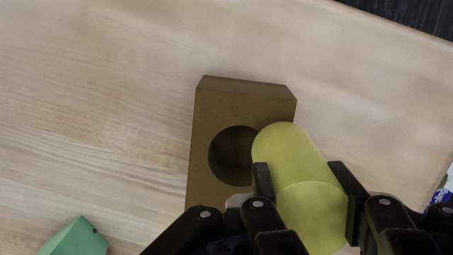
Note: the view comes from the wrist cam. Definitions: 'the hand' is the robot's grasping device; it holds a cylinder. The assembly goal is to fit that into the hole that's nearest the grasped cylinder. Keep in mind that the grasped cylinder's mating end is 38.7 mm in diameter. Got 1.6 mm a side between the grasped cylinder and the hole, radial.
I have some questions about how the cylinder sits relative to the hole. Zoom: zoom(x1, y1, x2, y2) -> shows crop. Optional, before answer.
zoom(160, 25, 390, 255)
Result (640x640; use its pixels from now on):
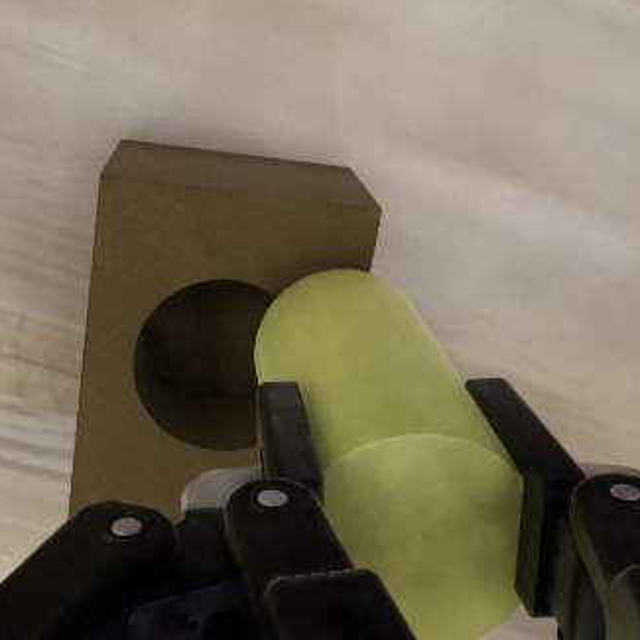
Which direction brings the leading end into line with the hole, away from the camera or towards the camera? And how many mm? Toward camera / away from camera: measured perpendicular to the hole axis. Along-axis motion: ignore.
away, 0.3 mm
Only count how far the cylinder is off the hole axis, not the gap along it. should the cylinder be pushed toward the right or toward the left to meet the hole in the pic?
toward the left
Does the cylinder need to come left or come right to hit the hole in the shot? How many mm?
Left, 26.1 mm
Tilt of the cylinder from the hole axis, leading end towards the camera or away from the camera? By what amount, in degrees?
towards, 1.0°
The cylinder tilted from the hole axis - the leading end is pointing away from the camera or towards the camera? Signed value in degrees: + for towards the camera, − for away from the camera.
+1.0
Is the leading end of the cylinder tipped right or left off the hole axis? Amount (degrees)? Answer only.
left, 0.4°
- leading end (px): (338, 351)
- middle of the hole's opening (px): (223, 367)
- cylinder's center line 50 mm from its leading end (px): (379, 462)
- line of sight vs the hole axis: 22.4°
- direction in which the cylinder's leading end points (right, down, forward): [0.02, -0.31, 0.95]
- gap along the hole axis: 3.3 mm
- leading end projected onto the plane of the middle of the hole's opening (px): (336, 346)
